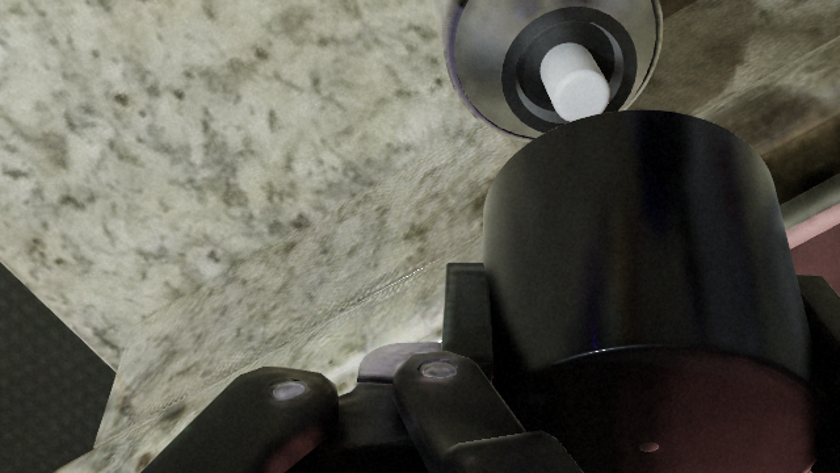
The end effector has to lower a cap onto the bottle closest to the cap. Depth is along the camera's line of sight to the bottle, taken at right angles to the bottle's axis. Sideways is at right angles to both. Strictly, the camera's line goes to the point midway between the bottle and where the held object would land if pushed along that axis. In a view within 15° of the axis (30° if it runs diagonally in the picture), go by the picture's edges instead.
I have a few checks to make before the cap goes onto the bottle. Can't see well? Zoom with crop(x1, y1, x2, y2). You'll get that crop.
crop(350, 33, 790, 473)
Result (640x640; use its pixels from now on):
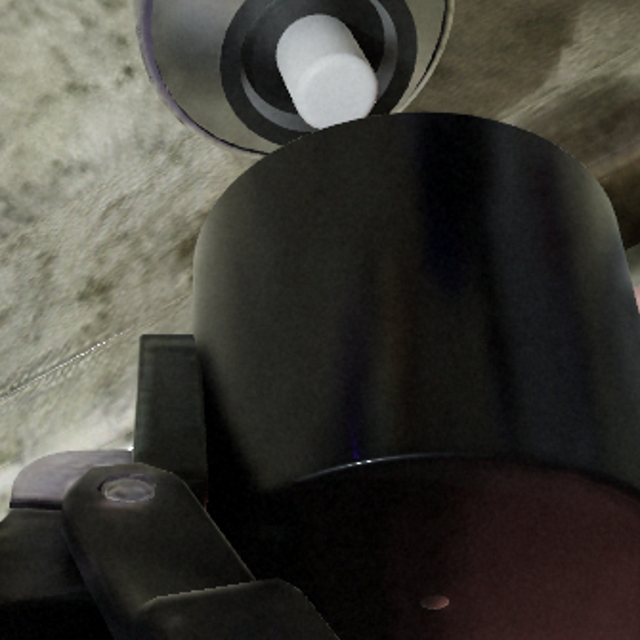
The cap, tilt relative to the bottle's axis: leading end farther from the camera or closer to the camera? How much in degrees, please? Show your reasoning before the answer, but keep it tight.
Leading end at (400, 268)
30 mm back along its center line: (421, 467)
If it were straight, that would be at (470, 410)
The difference has a component of 40.9 px farther from the camera
At about 7.13 px/mm, that's 40.9 / 7.13 = 5.7 mm
Its back end leans asin(5.7 / 30) = 11° that way, so its leading end points closer to the camera
Answer: Closer, 11 degrees
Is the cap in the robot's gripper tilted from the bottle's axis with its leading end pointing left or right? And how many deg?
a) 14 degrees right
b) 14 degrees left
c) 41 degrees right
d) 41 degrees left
a
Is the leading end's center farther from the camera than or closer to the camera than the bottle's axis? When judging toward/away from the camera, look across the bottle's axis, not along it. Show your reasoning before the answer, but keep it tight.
Leading end at (400, 268), bottle at (338, 96)
Gap along the axis ≈ 33.8 mm
Pushed straight on, it lands at (343, 150)
Its miss has a component of 50.9 px farther from the camera
Scale that way ≈ 6.17 px/mm
Offset = 50.9 / 6.17 = 8.2 mm
Answer: Farther
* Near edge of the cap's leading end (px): (316, 128)
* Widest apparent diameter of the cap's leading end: 426 px
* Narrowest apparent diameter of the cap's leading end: 283 px
